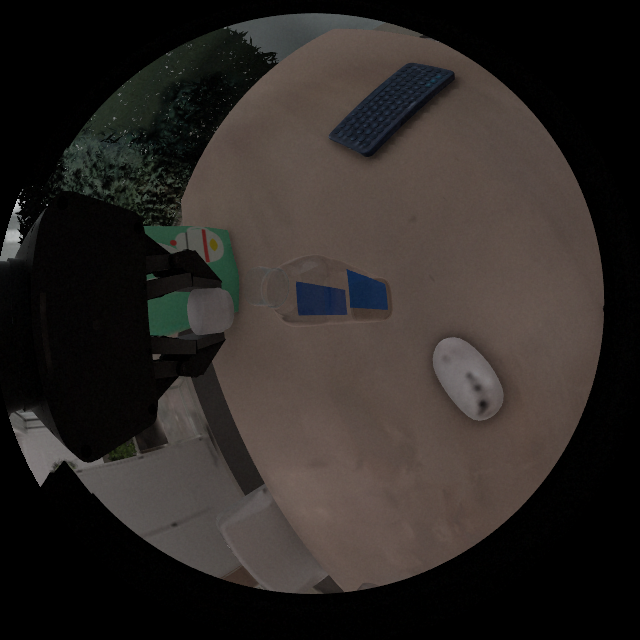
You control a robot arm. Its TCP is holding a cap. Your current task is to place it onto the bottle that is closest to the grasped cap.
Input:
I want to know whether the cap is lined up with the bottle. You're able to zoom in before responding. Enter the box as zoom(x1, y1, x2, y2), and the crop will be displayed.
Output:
zoom(170, 220, 310, 360)
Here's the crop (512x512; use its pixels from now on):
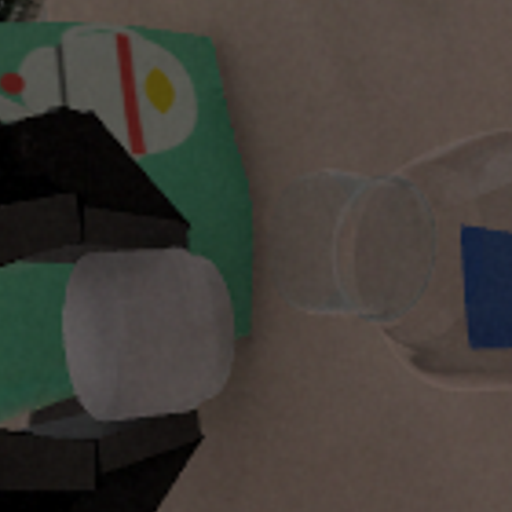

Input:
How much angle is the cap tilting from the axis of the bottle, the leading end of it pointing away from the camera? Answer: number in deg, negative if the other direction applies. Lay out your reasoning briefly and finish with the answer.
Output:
Leading end at (199, 327)
20 mm back along its center line: (109, 335)
If it were straight, that would be at (110, 326)
The difference has a component of 1.1 px away from the camera
At about 2.13 px/mm, that's 1.1 / 2.13 = 0.5 mm
Its back end leans asin(0.5 / 20) = 1° that way, so its leading end points toward the camera
Final answer: -1

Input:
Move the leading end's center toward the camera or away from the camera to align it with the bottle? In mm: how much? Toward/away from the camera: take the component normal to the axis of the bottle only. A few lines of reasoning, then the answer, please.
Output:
Leading end at (199, 327), bottle at (316, 241)
Gap along the axis ≈ 7.3 mm
Pushed straight on, it lands at (228, 327)
Its miss has a component of 82.1 px away from the camera
Scale that way ≈ 2.94 px/mm
Offset = 82.1 / 2.94 = 27.9 mm
Final answer: 27.9 mm toward

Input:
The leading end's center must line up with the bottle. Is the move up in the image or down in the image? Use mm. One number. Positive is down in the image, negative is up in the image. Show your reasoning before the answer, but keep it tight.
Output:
Leading end at (199, 327), bottle at (316, 241)
Gap along the axis ≈ 7.3 mm
Pushed straight on, it lands at (228, 327)
Its miss has a component of 90.9 px down in the image
Scale that way ≈ 5.18 px/mm
Offset = 90.9 / 5.18 = 17.5 mm
Final answer: -17.5

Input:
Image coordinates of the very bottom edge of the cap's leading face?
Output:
(201, 399)

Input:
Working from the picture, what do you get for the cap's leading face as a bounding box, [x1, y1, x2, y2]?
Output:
[167, 254, 235, 399]

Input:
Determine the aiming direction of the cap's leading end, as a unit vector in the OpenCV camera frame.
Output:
[0.60, -0.10, 0.79]
